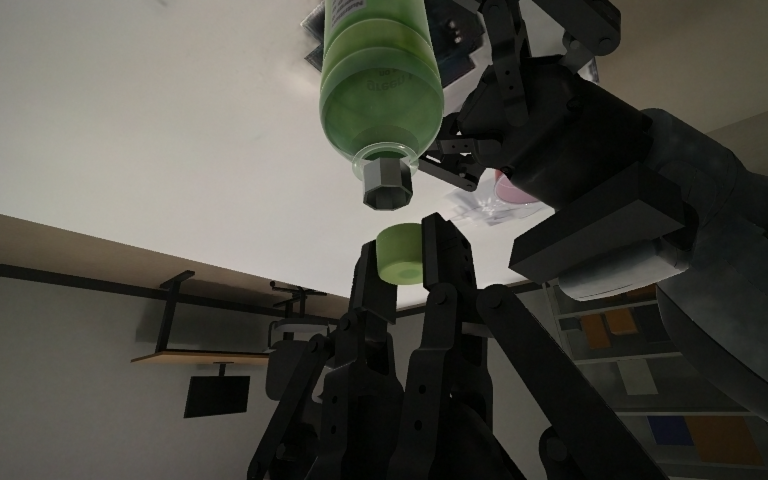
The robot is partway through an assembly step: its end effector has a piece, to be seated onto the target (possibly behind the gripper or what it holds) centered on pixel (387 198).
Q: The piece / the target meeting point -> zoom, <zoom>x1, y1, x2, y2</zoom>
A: <zoom>320, 150, 470, 300</zoom>
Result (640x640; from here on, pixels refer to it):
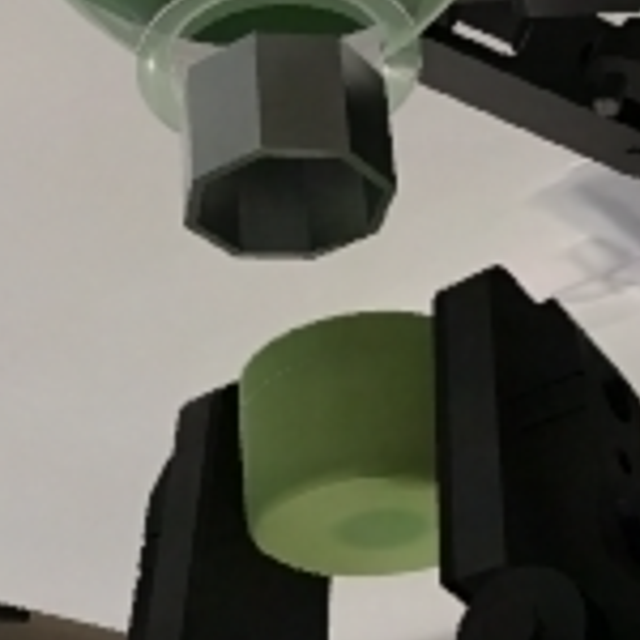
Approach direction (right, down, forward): [-0.05, -0.91, 0.42]
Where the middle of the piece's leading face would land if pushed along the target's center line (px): (357, 255)
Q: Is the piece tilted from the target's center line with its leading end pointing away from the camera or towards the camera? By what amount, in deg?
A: Away, 5°
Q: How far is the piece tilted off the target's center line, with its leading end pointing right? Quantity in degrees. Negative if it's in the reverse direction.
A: 0
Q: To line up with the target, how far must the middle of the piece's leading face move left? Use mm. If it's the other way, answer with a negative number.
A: 7.2
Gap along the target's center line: 16.3 mm
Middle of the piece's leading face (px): (368, 382)
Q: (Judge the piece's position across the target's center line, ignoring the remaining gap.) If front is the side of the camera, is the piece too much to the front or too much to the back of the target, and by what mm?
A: Too much to the back, 11.6 mm.
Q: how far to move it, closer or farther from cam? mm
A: closer, 11.6 mm
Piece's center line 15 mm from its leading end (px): (379, 503)
